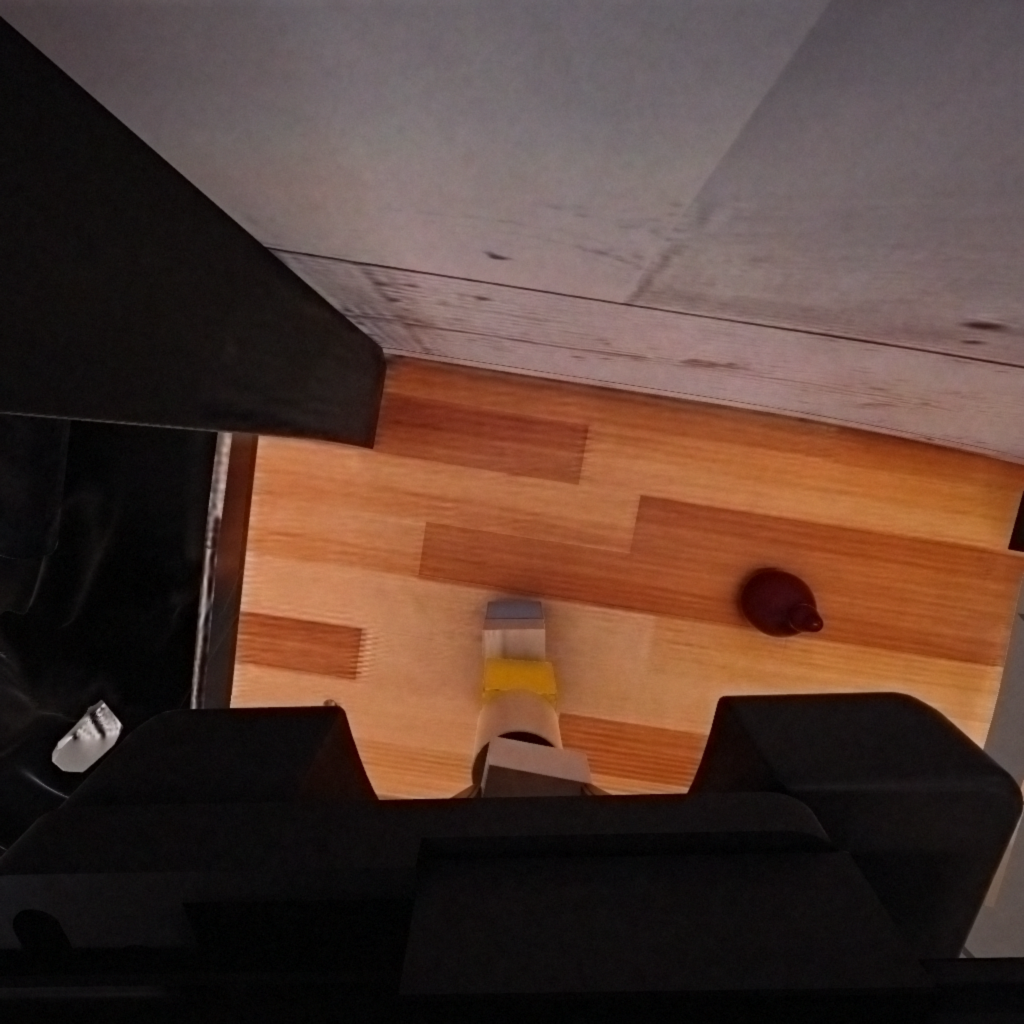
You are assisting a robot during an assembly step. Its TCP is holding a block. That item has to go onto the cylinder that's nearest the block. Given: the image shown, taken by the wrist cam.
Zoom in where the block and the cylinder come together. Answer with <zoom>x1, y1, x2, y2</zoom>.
<zoom>420, 660, 650, 890</zoom>
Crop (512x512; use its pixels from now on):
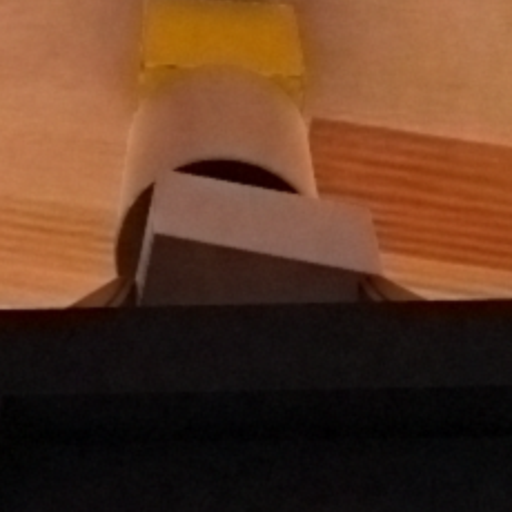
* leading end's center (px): [243, 284]
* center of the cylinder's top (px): [219, 257]
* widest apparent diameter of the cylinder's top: 214 px
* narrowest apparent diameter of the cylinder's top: 200 px
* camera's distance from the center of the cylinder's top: 17.8 cm
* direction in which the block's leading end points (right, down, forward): [0.01, -0.11, 0.99]
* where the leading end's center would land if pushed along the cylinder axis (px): [242, 260]
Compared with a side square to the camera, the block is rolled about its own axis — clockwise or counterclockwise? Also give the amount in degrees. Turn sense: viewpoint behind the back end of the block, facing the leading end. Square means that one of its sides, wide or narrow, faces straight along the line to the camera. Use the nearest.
clockwise, 13°
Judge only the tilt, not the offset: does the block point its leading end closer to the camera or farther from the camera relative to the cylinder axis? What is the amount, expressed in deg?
0°
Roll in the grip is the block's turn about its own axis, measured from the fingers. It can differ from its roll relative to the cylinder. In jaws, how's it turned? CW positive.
+13°
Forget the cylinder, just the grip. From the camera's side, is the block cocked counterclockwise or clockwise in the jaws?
clockwise
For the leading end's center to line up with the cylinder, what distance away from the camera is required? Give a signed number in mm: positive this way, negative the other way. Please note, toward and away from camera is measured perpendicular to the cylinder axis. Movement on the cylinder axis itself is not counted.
-0.5
